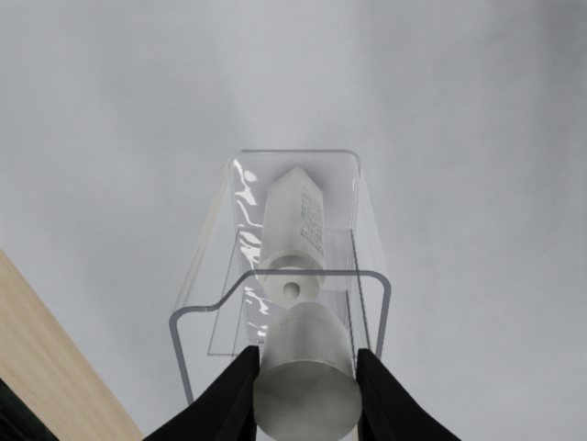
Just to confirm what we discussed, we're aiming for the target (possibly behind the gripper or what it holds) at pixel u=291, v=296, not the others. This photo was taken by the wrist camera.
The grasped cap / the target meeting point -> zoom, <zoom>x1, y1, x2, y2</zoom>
<zoom>160, 191, 410, 441</zoom>
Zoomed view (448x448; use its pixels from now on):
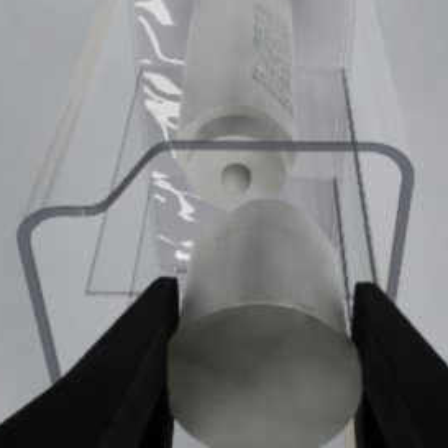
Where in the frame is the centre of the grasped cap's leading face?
(263, 262)
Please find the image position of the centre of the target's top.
(235, 188)
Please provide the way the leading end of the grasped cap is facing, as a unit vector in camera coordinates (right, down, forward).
[0.04, -0.36, 0.93]
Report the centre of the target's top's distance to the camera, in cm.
14.6 cm
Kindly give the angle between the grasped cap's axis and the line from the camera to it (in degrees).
37
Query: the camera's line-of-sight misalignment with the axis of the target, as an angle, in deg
43
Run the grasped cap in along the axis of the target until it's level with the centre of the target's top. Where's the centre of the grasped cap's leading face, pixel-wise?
(264, 179)
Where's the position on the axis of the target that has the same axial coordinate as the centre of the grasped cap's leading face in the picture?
(230, 271)
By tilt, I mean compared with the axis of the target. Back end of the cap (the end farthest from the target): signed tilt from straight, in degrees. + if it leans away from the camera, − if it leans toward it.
-12°
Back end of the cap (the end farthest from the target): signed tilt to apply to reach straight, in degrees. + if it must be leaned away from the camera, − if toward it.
12°
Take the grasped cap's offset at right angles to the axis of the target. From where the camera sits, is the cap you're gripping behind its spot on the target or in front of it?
In front
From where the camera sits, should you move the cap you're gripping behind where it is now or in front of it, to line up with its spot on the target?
Behind
